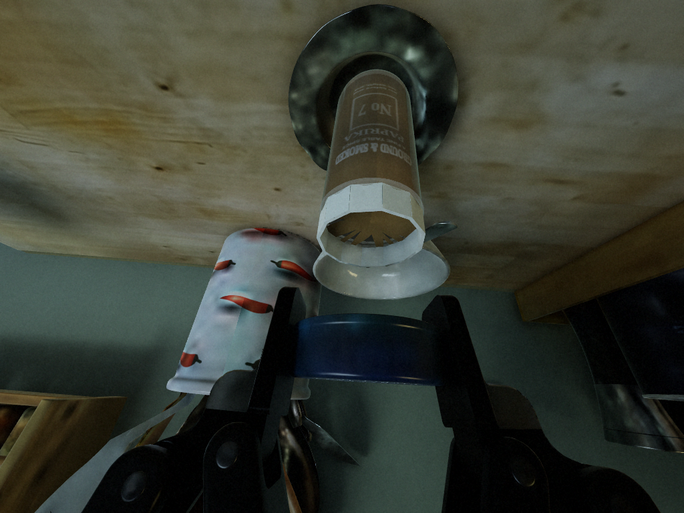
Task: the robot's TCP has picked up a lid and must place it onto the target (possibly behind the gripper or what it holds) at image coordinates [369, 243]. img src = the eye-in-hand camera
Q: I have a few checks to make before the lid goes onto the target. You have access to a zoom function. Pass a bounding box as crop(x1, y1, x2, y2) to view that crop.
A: crop(230, 190, 500, 460)
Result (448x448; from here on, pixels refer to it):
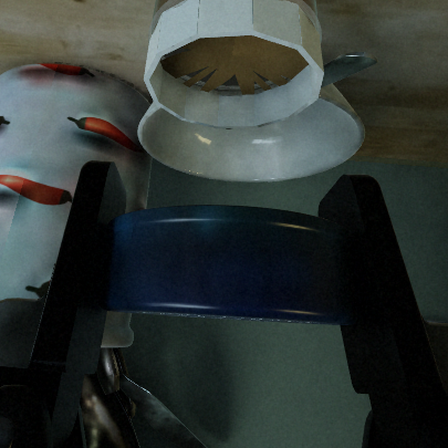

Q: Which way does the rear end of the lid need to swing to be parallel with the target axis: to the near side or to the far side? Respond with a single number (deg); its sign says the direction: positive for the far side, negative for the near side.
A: -0.9

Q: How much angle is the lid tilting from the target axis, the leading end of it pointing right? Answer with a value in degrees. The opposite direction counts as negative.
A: -1.0

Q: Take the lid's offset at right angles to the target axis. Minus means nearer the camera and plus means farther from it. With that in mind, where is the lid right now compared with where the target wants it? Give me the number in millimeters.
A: +4.2 mm

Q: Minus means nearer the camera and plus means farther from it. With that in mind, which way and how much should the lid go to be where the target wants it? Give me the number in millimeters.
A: -4.2 mm

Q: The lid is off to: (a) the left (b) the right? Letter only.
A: a
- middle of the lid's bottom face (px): [224, 235]
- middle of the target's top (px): [231, 89]
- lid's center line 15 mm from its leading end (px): [223, 311]
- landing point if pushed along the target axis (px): [227, 97]
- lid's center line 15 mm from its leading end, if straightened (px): [222, 311]
